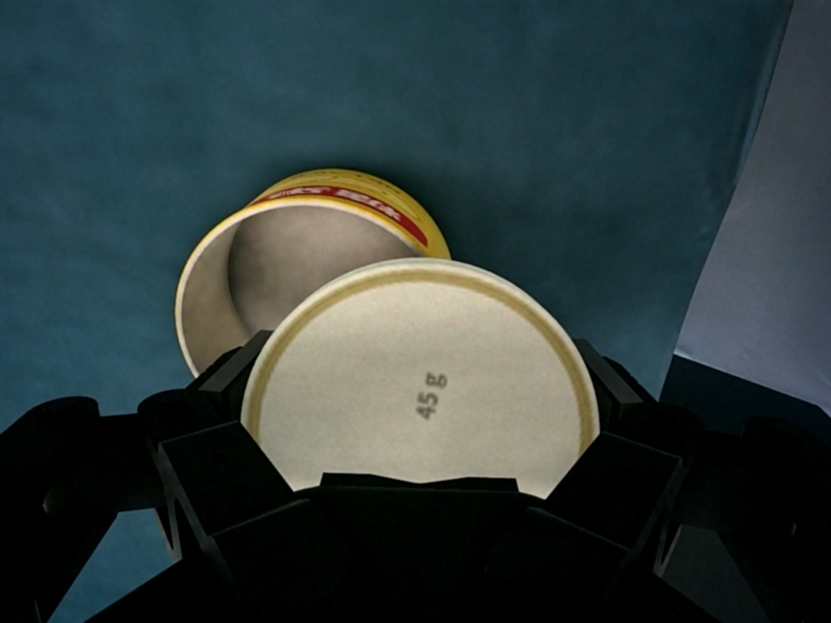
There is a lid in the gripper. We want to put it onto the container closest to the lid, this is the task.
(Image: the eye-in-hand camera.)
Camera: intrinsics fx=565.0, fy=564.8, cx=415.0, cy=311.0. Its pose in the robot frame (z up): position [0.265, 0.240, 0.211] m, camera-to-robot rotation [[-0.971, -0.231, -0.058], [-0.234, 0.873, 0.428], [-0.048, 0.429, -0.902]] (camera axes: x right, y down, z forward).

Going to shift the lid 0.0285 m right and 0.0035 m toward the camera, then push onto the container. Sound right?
Not yet. That move goes the wrong way. Swing the lid's rear end 14° away from the camera, pivoting on its leading end. Move the lid 0.0285 m left and 0.0035 m toward the camera. Then guide it straight on.
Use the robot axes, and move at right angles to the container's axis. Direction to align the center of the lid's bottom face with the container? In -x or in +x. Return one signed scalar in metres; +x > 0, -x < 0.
0.0285
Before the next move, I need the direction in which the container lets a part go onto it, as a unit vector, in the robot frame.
[0.00, 0.00, -1.00]
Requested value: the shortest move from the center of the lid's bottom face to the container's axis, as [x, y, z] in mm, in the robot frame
[28.5, -3.5, 0.0]
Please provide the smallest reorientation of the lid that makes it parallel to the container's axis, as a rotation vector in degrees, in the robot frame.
[-14, -1, 0]
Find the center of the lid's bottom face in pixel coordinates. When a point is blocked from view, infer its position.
(419, 425)
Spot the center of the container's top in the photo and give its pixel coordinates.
(316, 338)
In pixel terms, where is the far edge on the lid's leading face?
(380, 569)
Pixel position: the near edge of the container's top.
(342, 201)
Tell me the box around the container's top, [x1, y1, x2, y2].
[174, 198, 459, 450]
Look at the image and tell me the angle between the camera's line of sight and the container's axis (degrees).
31°
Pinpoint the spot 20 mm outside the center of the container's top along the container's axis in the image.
(297, 381)
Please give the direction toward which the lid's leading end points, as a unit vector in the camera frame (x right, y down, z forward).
[0.01, -0.20, 0.98]
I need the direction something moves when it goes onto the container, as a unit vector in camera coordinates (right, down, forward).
[0.05, -0.43, 0.90]
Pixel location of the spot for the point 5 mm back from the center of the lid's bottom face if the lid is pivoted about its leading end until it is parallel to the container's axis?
(418, 439)
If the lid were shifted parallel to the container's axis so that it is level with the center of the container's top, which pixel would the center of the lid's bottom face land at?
(422, 375)
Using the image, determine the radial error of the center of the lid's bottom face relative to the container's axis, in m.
0.0288 m
